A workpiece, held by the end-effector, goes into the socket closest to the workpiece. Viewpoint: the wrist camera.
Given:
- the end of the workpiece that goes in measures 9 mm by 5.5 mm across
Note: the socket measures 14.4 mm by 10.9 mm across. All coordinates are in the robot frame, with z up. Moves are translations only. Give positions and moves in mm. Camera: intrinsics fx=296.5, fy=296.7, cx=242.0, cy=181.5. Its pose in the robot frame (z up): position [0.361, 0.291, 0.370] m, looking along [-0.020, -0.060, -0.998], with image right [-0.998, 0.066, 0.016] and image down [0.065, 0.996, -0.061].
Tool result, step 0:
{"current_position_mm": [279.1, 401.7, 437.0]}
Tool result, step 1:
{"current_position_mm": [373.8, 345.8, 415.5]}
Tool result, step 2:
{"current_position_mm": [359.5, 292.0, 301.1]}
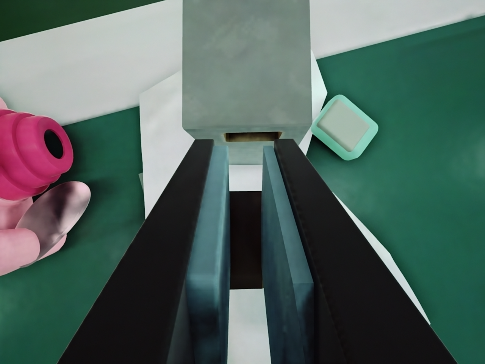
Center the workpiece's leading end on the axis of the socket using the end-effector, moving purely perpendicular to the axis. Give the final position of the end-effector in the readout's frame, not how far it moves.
[357.5, 292.1, 300.7]
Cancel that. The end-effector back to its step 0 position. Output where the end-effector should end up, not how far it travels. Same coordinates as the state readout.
[279.1, 401.7, 437.0]
